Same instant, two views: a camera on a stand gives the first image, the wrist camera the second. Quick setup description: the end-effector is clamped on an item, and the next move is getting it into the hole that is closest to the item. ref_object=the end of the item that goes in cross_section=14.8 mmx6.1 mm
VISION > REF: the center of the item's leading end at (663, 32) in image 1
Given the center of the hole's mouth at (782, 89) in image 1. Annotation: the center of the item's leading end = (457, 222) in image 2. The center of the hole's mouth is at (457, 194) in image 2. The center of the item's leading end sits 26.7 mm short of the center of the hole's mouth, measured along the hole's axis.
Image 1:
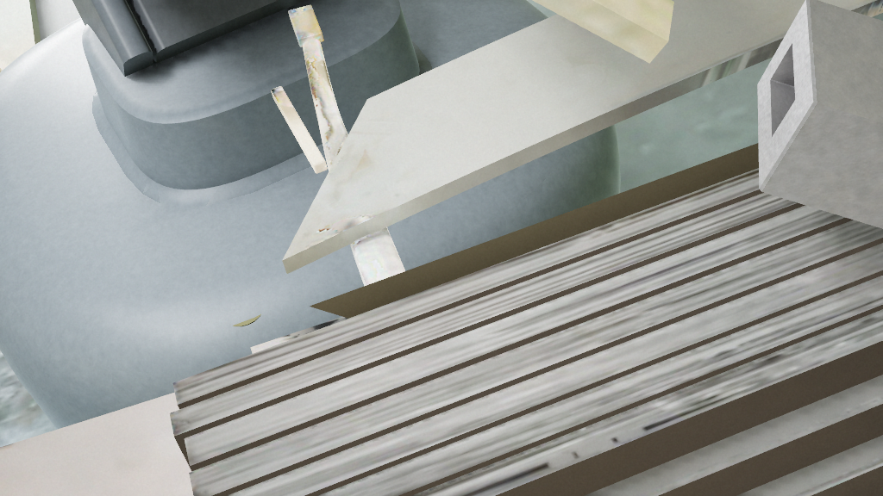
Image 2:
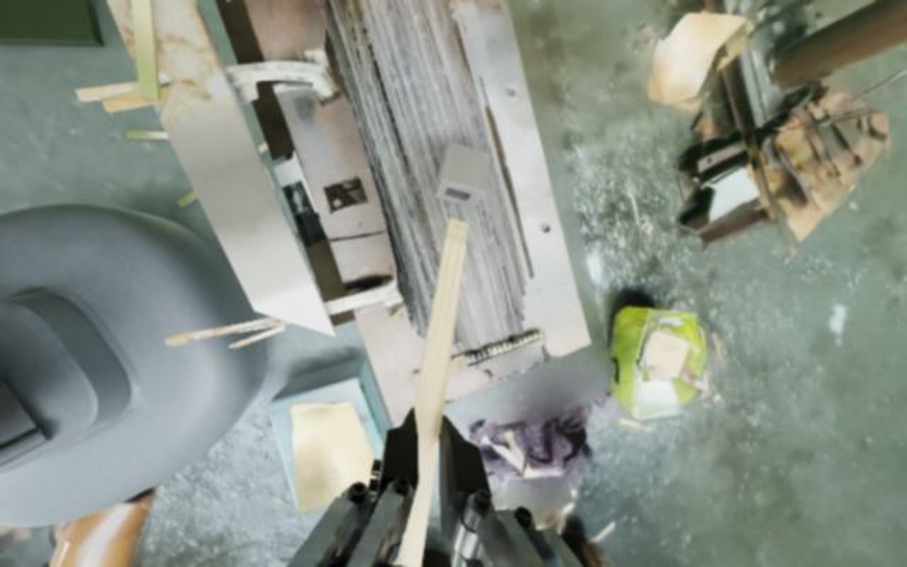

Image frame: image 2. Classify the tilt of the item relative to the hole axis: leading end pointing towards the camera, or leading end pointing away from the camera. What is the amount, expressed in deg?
12 degrees away
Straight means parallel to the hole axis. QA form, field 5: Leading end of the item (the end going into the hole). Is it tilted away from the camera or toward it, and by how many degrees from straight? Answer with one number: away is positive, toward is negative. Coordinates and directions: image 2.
12°
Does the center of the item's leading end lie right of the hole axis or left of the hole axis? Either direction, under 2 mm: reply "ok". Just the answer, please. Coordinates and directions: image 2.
Right
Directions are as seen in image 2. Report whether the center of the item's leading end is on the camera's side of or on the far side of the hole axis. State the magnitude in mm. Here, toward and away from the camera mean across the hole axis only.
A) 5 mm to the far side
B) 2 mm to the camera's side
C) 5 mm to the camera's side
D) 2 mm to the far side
C
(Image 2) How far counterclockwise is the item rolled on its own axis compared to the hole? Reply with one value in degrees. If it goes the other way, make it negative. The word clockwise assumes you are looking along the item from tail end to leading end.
2
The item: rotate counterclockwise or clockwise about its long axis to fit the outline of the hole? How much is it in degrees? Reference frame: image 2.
2 degrees clockwise
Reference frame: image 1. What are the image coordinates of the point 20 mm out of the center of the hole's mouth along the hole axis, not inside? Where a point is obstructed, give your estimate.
(685, 59)
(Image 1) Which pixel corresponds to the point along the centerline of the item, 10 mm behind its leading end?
(617, 7)
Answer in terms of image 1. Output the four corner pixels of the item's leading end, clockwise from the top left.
(674, 0), (669, 42), (651, 65), (657, 23)
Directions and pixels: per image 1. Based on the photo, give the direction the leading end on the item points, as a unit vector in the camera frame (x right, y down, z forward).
[0.88, 0.44, 0.16]
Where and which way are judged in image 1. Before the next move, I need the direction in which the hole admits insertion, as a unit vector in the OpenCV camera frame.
[0.96, 0.29, 0.05]
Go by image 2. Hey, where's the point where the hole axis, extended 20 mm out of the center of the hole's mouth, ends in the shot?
(453, 217)
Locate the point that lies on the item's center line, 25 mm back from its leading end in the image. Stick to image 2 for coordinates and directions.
(453, 251)
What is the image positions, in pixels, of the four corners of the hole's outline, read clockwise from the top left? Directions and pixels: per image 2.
(447, 187), (471, 194), (467, 201), (444, 194)
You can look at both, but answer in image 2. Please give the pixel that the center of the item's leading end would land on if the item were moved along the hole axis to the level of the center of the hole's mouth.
(463, 191)
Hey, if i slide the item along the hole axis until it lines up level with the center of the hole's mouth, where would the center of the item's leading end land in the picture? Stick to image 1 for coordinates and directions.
(796, 74)
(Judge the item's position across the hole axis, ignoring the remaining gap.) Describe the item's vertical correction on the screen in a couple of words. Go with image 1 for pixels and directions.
Move it down
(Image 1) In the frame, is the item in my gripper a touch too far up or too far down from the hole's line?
up
